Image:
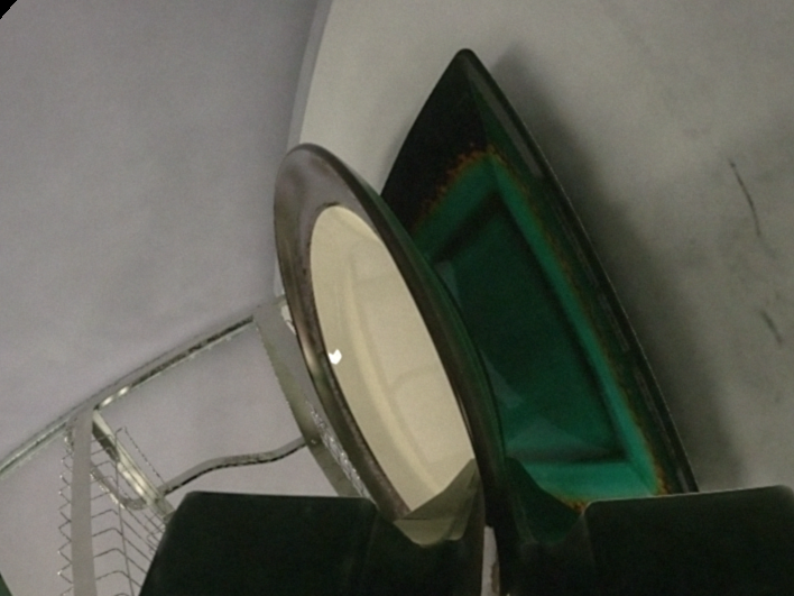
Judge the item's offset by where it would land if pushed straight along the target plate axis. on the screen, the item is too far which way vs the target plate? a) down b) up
b
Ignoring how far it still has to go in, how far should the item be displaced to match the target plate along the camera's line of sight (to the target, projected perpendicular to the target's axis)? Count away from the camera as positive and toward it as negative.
-6.0 mm
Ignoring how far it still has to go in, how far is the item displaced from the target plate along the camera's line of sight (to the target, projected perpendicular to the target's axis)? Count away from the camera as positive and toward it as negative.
+6.0 mm
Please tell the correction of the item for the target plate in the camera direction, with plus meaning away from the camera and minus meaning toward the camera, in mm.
-6.0 mm
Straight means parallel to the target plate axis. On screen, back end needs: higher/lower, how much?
Lower, 4°
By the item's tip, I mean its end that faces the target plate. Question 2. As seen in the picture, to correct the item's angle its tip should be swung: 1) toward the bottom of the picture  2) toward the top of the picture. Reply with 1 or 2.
2
